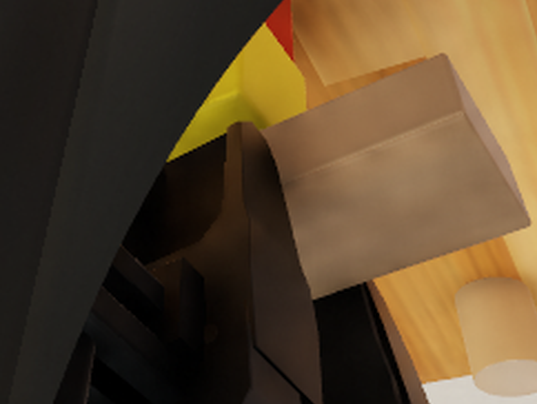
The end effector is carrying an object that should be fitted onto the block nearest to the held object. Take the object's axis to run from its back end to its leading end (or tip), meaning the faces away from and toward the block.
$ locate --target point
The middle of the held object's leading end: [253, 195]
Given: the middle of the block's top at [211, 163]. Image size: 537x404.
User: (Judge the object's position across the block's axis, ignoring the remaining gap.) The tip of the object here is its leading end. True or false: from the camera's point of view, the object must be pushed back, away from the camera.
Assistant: False

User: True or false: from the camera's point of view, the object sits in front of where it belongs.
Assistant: False

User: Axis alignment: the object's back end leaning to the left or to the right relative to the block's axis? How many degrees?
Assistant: 0°

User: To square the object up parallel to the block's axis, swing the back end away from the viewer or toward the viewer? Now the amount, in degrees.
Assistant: away, 5°
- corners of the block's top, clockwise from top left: [104, 143], [238, 91], [314, 182], [188, 224]
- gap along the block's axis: 5.6 mm
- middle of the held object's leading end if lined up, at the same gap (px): [209, 188]
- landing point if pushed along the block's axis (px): [253, 171]
